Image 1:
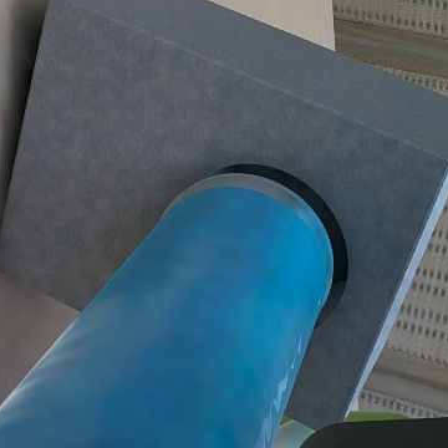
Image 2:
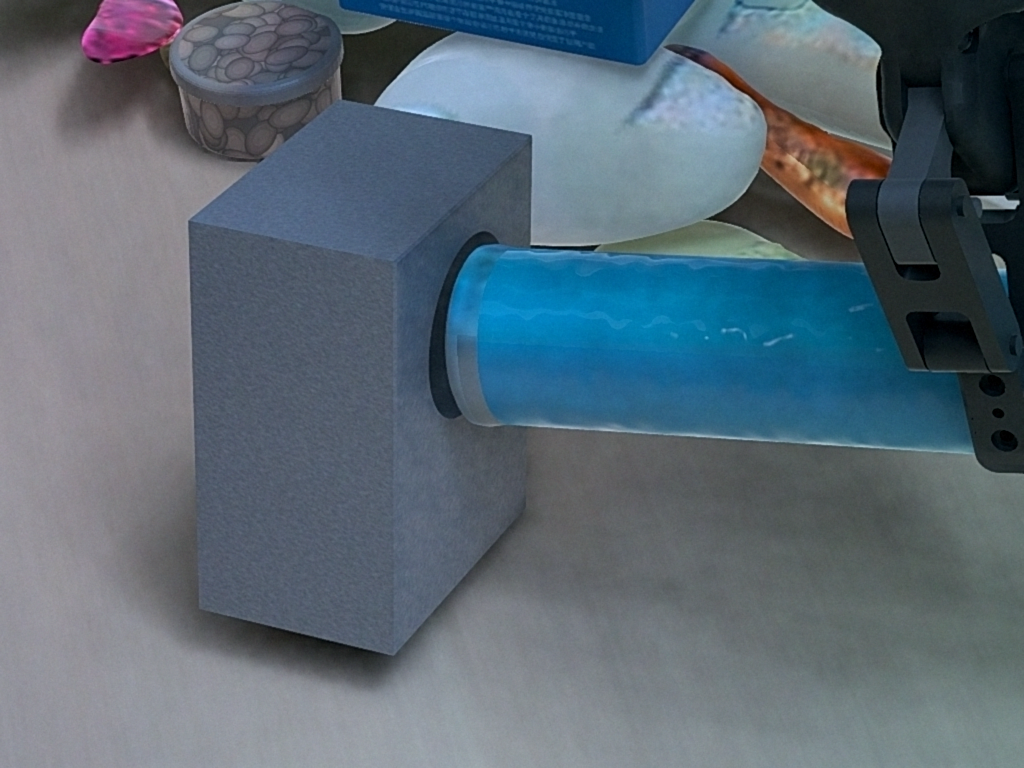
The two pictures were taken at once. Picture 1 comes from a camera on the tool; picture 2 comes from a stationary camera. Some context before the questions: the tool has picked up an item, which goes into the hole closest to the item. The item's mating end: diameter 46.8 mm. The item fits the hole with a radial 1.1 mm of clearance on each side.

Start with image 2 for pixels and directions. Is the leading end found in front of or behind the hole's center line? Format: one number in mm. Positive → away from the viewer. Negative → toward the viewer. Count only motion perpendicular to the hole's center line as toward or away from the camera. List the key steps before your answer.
Image 2: leading end at [478, 334], hole at [468, 325]
Image 1: leading end at [245, 256], hole at [256, 255]
Let g be the gap along the axis, d the offset away from image 2's camera, and s the offset downward in image 2
s ≈ 1.8 mm
In image 2 it looks 3.2 mm out along the axis: 0.93 g + 0.36 d = 3.2
In image 1 it looks 2.3 mm out along the axis: 0.49 g + 0.87 d - 0.07 s = 2.3
Solving: g = 3.0 mm, d = 1.1 mm
=> 1.1
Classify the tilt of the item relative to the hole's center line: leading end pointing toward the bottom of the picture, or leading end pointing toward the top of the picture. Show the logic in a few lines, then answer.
Leading end at [478, 334]
50 mm back along its center line: [660, 344]
If it were straight, that would be at [660, 372]
The difference has a component of 27.5 px toward the top of the picture
At about 3.97 px/mm, that's 27.5 / 3.97 = 6.9 mm
Its tail end leans asin(6.9 / 50) = 8° that way, so its leading end points toward the bottom of the picture
=> Down
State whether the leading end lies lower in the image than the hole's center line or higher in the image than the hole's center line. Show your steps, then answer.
Leading end at [478, 334], hole at [468, 325]
Gap along the axis ≈ 2.9 mm
Pushed straight in, it lands at [468, 332]
Its miss has a component of 7.1 px toward the bottom of the picture
Scale that way ≈ 3.89 px/mm
Offset = 7.1 / 3.89 = 1.8 mm
=> Lower
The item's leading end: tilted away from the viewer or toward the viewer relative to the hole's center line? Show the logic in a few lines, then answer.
If it were straight, the item would be seen about 69° from end-on
It's seen about 66° from end-on
Its tail end leans 69 - 66 = 3° toward the viewer, so its leading end points away from the viewer
=> Away
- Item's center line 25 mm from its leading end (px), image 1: [219, 301]
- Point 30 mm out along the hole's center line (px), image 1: [210, 299]
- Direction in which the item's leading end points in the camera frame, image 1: [0.21, -0.36, 0.91]
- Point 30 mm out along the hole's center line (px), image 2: [576, 347]
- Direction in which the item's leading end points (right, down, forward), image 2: [-0.92, -0.05, 0.39]
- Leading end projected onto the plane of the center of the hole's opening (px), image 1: [249, 252]
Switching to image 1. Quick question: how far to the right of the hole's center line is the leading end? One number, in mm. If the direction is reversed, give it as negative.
-2.1
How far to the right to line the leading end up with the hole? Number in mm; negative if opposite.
2.1
